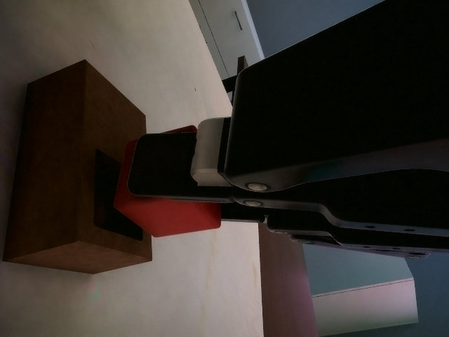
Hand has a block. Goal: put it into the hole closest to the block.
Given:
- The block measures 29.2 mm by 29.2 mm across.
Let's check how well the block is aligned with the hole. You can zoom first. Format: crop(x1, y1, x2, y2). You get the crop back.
crop(70, 130, 240, 300)
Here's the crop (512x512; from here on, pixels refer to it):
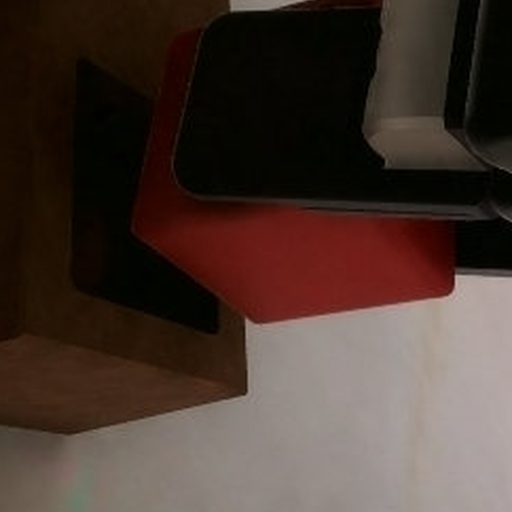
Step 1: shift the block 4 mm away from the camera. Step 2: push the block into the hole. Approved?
No. That move goes the wrong way. Tilt the block's tail end 4° up in the image and 2° away from the camera, pivoting on its leading end. Roll it 11° counterclockwise, as seen from its tail end. Shift the block 4 mm towards the camera. Then push it straight in.
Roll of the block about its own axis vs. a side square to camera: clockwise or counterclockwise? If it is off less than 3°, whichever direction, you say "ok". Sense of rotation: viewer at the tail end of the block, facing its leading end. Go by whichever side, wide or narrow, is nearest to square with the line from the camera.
Clockwise
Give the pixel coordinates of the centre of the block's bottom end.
(211, 183)
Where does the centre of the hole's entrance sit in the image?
(151, 202)
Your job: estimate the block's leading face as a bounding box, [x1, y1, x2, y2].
[122, 30, 277, 330]
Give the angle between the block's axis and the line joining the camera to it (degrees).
59
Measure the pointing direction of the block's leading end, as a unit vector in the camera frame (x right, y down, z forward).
[-0.94, 0.19, 0.28]
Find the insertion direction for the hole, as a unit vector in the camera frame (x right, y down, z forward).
[-0.93, 0.27, 0.25]
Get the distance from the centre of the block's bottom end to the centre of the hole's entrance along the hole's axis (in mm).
7
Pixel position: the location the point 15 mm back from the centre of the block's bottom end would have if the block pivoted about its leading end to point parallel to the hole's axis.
(313, 153)
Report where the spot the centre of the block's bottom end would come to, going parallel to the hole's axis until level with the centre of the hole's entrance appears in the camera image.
(166, 196)
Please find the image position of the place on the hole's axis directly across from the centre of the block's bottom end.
(197, 188)
